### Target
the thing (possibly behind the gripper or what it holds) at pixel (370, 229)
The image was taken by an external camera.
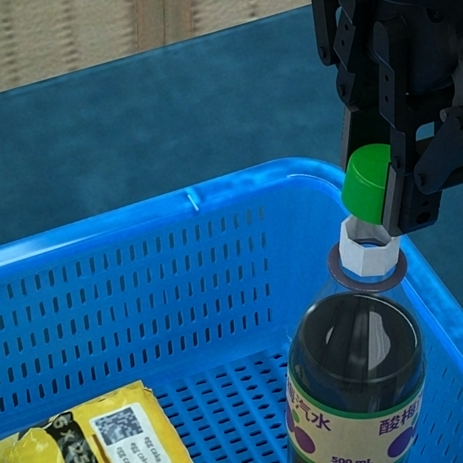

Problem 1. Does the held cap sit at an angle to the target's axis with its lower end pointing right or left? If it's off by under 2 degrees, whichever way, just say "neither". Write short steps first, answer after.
Lower end at (377, 200)
10 mm back along its center line: (382, 182)
If it were straight, that would be at (379, 183)
The difference has a component of 2.8 px right
At about 2.44 px/mm, that's 2.8 / 2.44 = 1.1 mm
Its top leans asin(1.1 / 10) = 6° that way, so its lower end points left
Final answer: left

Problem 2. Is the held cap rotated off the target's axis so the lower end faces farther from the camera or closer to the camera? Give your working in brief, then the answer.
If it were straight, the held cap would be seen about 46° from end-on
It's seen about 51° from end-on
Its top leans 51 - 46 = 5° farther from the camera, so its lower end points closer to the camera
Final answer: closer

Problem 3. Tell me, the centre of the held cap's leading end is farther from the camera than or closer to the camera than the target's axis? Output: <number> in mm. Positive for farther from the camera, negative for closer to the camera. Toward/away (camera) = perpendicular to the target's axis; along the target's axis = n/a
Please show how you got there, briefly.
Lower end at (377, 200), target at (370, 229)
Gap along the axis ≈ 12.0 mm
Pushed straight on, it lands at (375, 221)
Its miss has a component of 8.8 px farther from the camera
Scale that way ≈ 1.68 px/mm
Offset = 8.8 / 1.68 = 5.2 mm
Final answer: 5.2

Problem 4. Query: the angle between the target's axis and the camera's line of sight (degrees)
45 degrees
